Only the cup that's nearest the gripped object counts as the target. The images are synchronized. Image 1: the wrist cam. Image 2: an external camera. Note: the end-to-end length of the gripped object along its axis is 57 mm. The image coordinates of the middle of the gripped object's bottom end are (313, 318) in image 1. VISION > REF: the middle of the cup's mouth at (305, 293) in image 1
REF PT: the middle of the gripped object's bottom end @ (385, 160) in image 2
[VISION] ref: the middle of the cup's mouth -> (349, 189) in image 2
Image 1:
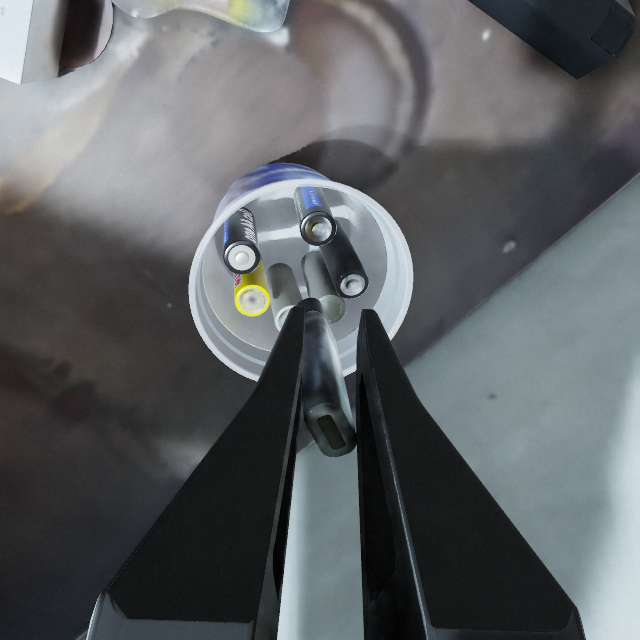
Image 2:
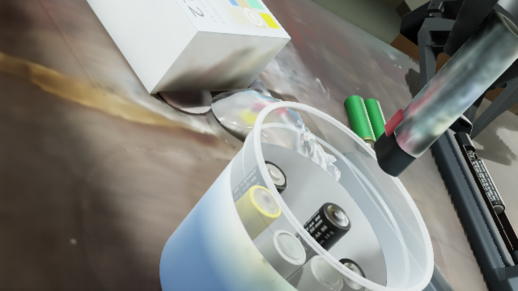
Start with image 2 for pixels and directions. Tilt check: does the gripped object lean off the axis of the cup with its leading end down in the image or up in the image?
down
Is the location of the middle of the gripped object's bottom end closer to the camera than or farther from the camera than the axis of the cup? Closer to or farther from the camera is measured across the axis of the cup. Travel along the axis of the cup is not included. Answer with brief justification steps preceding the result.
Image 2: leading end at (385, 160), cup at (349, 189)
Image 1: leading end at (313, 318), cup at (305, 293)
Let g be the gap along the axis, d the offset away from image 2's camera, and s the offset downward in image 2
s ≈ 0.5 mm
In image 2 it looks 15.4 mm out along the axis: 0.89 g + 0.45 d = 15.4
In image 1 it looks 8.7 mm out along the axis: 0.44 g - 0.79 d + 0.43 s = 8.7
Solving: g = 17.7 mm, d = -0.9 mm
Final answer: closer
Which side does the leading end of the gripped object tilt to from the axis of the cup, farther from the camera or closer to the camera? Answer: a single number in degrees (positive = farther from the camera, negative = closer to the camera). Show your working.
Leading end at (385, 160)
50 mm back along its center line: (494, 45)
If it were straight, that would be at (506, 55)
The difference has a component of 1.0 px closer to the camera
At about 0.57 px/mm, that's 1.0 / 0.57 = 1.8 mm
Its back end leans asin(1.8 / 50) = 2° that way, so its leading end points farther from the camera
Final answer: 2
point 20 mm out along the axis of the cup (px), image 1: (314, 318)
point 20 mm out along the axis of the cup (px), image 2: (389, 154)
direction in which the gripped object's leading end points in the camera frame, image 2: [-0.53, 0.68, 0.51]
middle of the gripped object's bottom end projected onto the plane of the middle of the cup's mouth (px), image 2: (349, 191)
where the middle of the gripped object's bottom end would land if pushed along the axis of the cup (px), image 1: (305, 296)
